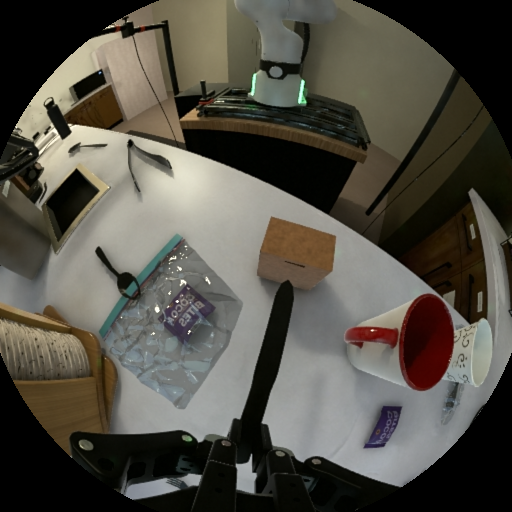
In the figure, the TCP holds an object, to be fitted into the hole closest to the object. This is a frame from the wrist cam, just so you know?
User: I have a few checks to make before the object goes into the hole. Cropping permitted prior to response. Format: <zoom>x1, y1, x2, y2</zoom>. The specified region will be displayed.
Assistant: <zoom>230, 220, 370, 360</zoom>
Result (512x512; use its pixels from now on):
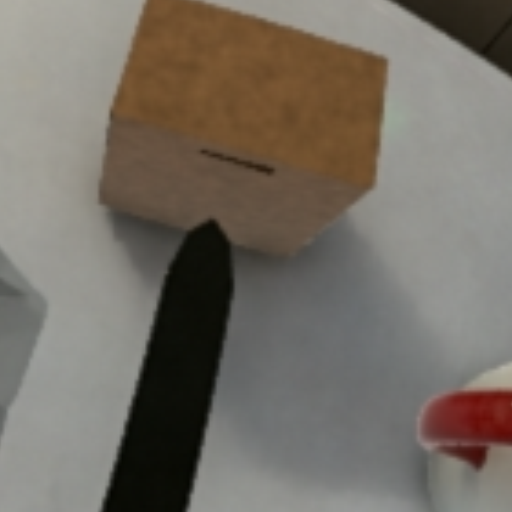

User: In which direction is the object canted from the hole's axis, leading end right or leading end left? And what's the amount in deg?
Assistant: 2° left

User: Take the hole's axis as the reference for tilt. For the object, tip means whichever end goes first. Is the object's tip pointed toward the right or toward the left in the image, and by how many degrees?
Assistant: Toward the left, 2°

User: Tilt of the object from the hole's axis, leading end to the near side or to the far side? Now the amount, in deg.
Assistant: 8° to the far side

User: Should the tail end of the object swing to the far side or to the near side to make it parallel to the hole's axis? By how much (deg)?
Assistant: 8° to the far side

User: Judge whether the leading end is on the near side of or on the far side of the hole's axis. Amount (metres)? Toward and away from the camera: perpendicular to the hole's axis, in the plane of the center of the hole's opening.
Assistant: Can't tell exactly from this view: somewhere between 0.0150 m to the near side and 0.0050 m to the near side. A closer look or another angle would help.
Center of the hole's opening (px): x=236, y=162
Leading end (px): x=213, y=218
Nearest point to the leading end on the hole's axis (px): x=220, y=229
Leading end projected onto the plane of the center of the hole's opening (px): x=230, y=148
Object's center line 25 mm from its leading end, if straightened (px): x=186, y=321
